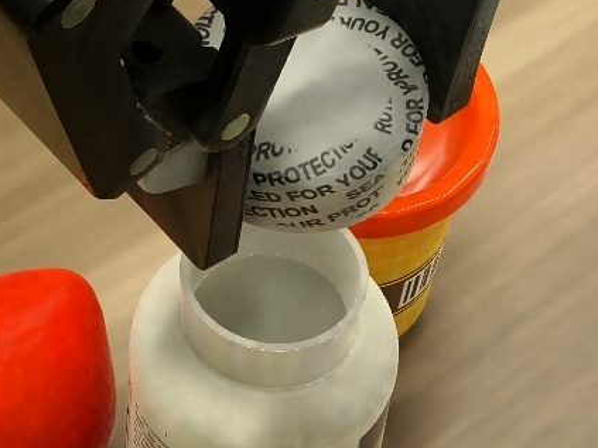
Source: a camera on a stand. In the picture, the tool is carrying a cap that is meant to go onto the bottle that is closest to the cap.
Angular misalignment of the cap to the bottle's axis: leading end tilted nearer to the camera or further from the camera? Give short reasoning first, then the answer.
If it were straight, the cap would be seen about 38° from end-on
It's seen about 36° from end-on
Its rear end leans 38 - 36 = 2° nearer to the camera, so its leading end points further from the camera
So: Further

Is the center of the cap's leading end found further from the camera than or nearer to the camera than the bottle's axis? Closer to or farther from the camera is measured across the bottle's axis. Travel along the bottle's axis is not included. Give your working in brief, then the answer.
Leading end at [296, 140], bottle at [274, 272]
Gap along the axis ≈ 31.2 mm
Pushed straight on, it lands at [280, 253]
Its miss has a component of 19.6 px further from the camera
Scale that way ≈ 4.88 px/mm
Offset = 19.6 / 4.88 = 4.0 mm
So: Further

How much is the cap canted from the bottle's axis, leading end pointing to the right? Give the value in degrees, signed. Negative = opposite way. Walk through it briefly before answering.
Leading end at [296, 140]
10 mm back along its center line: [301, 102]
If it were straight, that would be at [301, 101]
The difference has a component of 0.2 px to the left
At about 6.4 px/mm, that's 0.2 / 6.4 = 0.0 mm
Its rear end leans asin(0.0 / 10) = 0° that way
So: 0

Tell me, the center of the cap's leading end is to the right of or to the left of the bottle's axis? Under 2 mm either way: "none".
none

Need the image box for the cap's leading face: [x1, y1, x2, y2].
[176, 44, 414, 239]

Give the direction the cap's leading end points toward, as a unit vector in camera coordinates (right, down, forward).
[-0.14, 0.52, 0.84]

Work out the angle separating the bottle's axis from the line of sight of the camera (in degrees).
35

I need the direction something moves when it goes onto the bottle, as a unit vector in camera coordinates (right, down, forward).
[-0.14, 0.54, 0.83]

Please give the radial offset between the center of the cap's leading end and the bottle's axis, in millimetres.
4.1

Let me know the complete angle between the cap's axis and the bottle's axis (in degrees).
2
